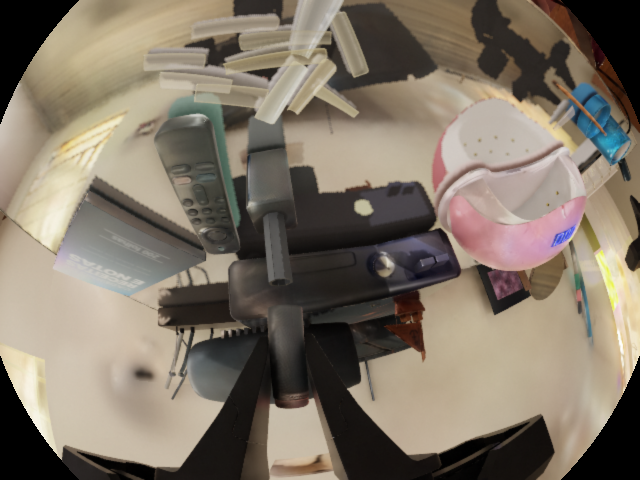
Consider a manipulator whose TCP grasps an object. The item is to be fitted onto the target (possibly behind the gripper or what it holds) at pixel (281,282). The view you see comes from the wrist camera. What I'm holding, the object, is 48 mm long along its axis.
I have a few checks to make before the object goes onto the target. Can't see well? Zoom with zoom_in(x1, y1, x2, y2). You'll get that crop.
zoom_in(230, 240, 400, 410)
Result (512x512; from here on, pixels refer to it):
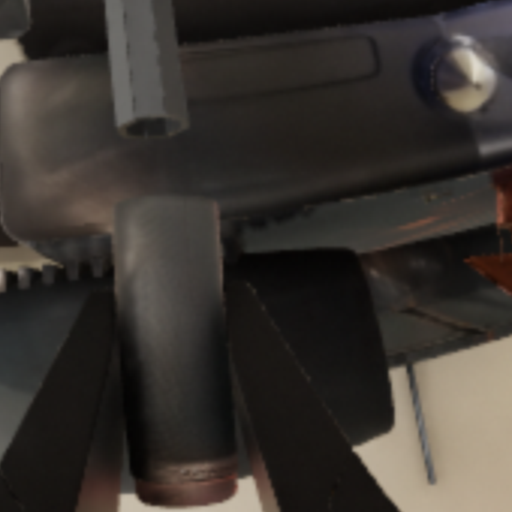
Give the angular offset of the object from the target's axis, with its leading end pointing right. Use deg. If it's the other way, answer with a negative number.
5
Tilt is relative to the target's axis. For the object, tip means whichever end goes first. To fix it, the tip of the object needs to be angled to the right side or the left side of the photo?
It needs to be angled to the left side.
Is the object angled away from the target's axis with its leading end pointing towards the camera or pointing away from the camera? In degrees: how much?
0°
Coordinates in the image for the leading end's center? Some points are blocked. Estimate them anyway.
[164, 206]
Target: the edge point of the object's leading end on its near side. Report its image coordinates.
[162, 194]
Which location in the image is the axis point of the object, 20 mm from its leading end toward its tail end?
[172, 330]
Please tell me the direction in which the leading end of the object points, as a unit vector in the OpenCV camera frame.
[-0.10, -0.87, 0.48]
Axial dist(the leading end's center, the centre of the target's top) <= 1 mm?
No
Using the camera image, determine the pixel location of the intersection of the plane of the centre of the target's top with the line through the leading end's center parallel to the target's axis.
[152, 124]
